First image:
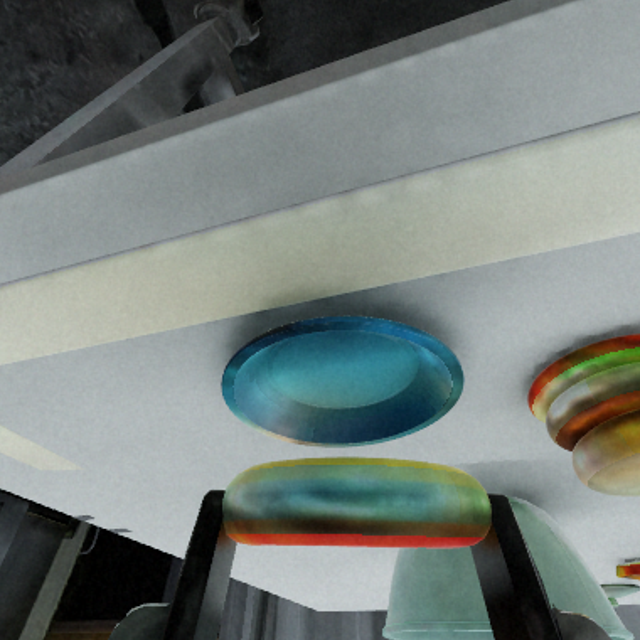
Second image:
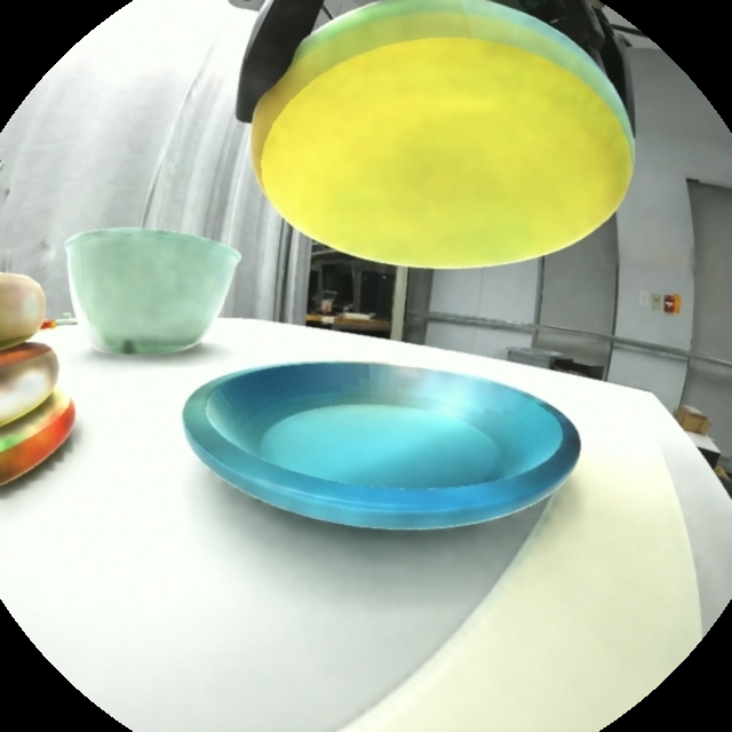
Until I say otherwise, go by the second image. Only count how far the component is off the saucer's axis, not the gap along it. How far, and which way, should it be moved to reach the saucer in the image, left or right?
10.8 mm left
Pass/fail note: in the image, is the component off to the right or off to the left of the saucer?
Off to the right
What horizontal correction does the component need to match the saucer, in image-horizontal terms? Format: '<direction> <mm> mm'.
left 10.8 mm
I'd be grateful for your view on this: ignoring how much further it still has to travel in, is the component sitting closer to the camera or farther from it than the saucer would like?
closer
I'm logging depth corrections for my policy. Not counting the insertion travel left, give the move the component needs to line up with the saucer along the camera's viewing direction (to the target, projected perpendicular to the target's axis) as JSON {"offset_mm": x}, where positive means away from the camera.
{"offset_mm": 20.1}
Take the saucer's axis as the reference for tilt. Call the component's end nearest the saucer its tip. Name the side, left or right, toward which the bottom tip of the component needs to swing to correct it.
left
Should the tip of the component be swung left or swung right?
It should be swung left.
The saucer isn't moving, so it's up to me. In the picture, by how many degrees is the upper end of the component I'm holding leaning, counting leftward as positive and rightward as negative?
8°
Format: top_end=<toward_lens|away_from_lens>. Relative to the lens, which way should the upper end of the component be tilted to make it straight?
top_end=toward_lens
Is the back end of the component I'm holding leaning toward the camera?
No.
